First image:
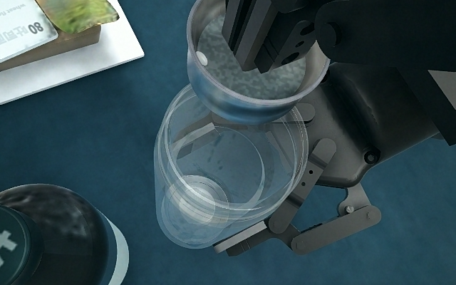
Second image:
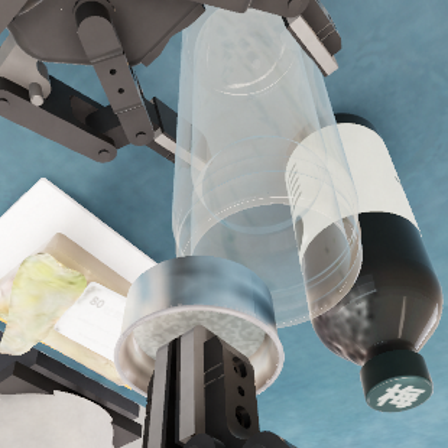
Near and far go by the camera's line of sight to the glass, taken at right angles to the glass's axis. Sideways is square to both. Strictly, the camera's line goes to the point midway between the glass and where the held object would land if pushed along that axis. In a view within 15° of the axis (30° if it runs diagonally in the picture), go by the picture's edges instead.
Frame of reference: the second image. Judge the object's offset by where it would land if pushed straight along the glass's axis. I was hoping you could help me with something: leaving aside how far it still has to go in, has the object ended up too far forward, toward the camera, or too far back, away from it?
back

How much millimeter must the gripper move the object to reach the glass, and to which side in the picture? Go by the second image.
23.9 mm to the right
